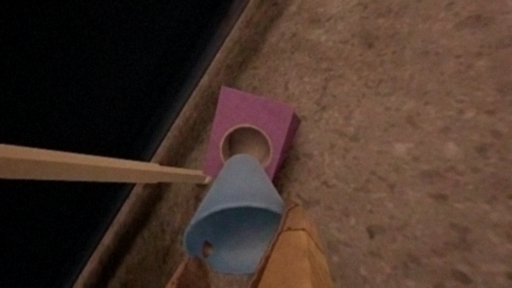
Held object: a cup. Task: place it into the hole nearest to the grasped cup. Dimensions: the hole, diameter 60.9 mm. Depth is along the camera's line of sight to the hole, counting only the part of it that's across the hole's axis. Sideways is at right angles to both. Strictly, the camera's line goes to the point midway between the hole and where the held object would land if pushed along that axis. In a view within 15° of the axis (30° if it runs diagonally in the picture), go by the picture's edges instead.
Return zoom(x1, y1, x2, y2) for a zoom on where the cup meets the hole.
zoom(150, 80, 340, 270)
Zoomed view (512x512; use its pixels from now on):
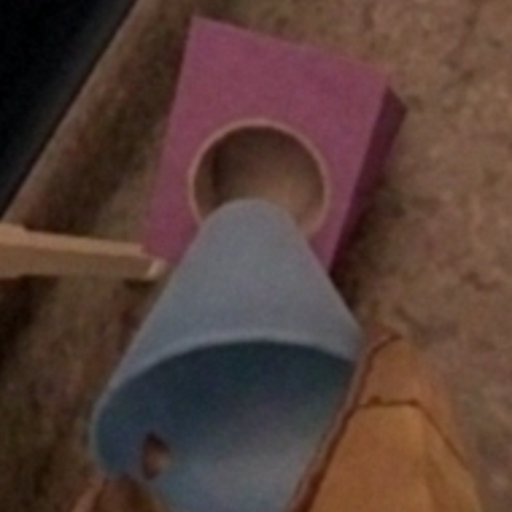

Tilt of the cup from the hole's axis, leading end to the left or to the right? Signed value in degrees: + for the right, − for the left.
-14

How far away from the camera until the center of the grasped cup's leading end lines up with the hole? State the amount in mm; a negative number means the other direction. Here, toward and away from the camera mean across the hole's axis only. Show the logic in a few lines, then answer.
Leading end at (249, 237), hole at (258, 190)
Gap along the axis ≈ 17.1 mm
Pushed straight in, it lands at (254, 225)
Its miss has a component of 32.8 px further from the camera
Scale that way ≈ 2.05 px/mm
Offset = 32.8 / 2.05 = 16.0 mm
Answer: -16.0

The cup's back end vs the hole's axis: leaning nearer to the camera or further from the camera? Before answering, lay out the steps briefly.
Leading end at (249, 237)
50 mm back along its center line: (249, 324)
If it were straight, that would be at (228, 287)
The difference has a component of 28.9 px further from the camera
At about 2.69 px/mm, that's 28.9 / 2.69 = 10.7 mm
Its back end leans asin(10.7 / 50) = 12° that way, so its leading end points nearer to the camera
Answer: Further

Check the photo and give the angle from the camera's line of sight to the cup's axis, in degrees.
37 deg

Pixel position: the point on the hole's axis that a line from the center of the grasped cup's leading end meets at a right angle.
(253, 200)
